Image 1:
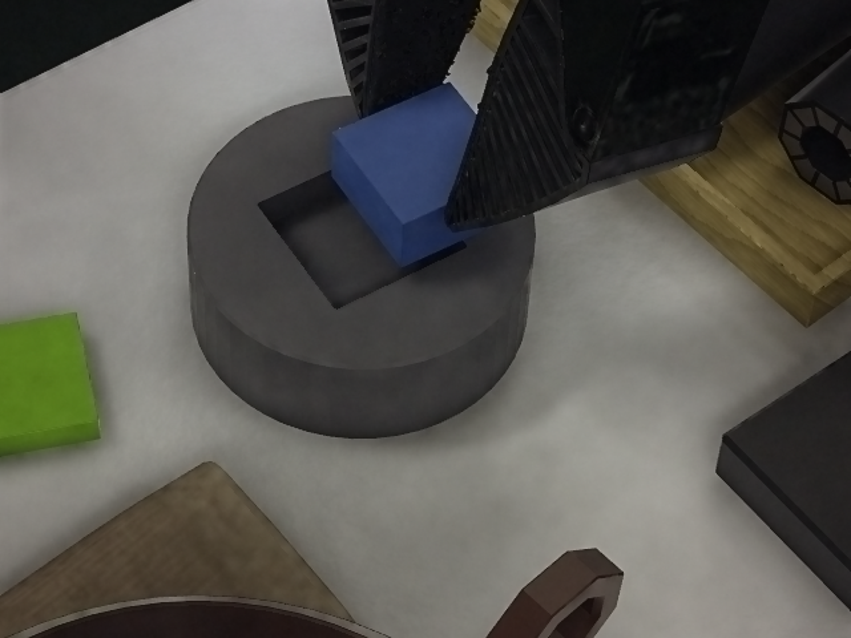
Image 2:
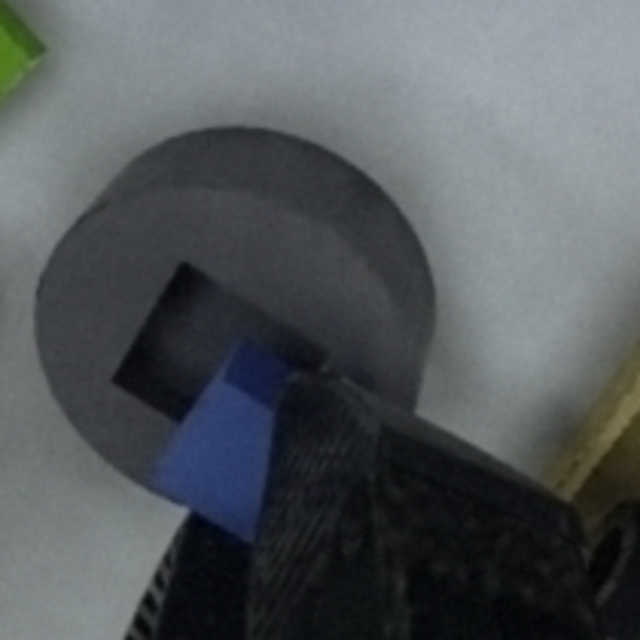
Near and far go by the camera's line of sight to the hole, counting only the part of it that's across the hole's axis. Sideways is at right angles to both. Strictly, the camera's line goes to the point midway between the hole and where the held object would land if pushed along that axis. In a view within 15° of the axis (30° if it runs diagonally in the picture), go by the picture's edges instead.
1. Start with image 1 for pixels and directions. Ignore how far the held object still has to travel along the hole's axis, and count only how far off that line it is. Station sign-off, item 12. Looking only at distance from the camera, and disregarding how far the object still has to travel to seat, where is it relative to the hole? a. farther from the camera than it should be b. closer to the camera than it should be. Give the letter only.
a
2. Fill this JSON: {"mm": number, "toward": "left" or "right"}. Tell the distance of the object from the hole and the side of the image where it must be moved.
{"mm": 10.8, "toward": "left"}
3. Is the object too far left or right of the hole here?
right
